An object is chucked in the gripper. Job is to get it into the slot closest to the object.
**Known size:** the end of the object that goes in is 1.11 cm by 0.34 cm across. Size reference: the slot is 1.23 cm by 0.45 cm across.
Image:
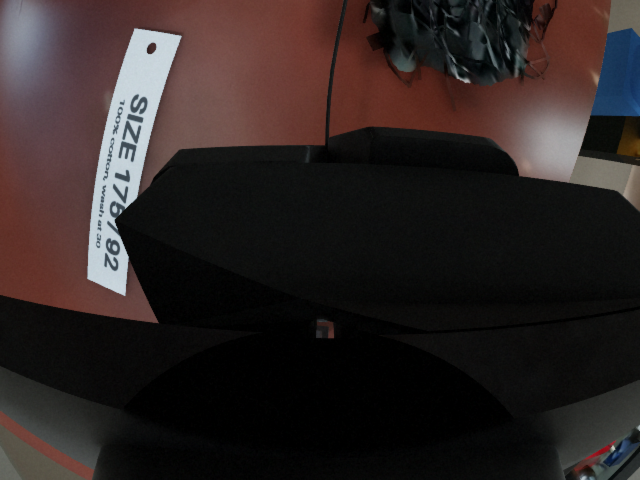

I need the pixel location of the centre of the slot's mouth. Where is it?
(308, 333)
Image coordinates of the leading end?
(317, 320)
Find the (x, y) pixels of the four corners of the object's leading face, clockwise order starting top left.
(305, 317), (328, 318), (328, 323), (305, 321)
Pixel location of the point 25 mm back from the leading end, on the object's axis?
(320, 277)
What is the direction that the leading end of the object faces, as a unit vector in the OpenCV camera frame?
[-0.06, 0.86, 0.50]
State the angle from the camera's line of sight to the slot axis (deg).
35
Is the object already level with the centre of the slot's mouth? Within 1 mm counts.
no
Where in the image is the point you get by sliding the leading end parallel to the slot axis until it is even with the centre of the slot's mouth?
(314, 338)
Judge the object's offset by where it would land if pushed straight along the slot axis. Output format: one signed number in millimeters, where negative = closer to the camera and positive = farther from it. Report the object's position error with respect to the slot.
-2.5
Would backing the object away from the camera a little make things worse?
No
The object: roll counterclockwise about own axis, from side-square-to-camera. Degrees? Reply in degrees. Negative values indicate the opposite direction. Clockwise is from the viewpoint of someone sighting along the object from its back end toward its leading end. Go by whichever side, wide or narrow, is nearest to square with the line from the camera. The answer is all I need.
3
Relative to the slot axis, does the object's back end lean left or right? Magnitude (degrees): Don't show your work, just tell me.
2 deg left
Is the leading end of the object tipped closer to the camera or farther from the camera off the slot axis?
closer
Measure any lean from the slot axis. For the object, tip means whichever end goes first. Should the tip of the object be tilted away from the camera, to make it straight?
Yes
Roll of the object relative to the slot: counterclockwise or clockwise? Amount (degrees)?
3 deg counterclockwise
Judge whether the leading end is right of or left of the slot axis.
right
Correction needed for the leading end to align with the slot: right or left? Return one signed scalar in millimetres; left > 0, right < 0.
3.3
